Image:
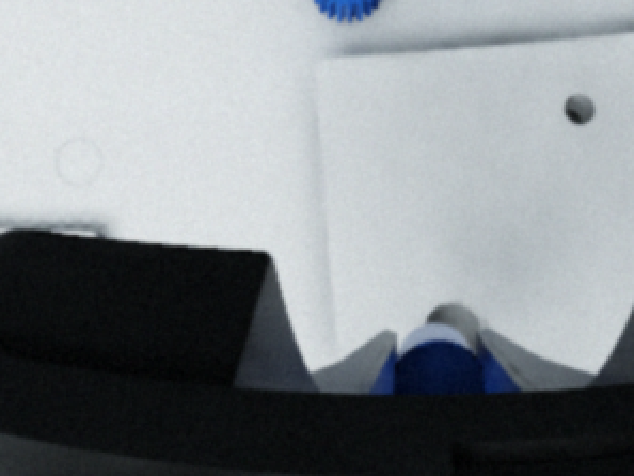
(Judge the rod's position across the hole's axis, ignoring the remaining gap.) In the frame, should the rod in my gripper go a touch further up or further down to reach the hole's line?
up
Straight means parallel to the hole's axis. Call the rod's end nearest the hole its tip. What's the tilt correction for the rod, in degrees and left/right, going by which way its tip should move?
5° left
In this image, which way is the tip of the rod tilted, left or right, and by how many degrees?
Right, 5 degrees
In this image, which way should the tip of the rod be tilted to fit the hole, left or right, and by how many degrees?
Left, 5 degrees
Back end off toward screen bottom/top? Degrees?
Toward screen bottom, 7°
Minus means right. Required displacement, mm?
-9 mm
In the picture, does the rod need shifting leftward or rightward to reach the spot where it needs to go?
It needs shifting rightward.
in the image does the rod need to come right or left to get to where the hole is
right
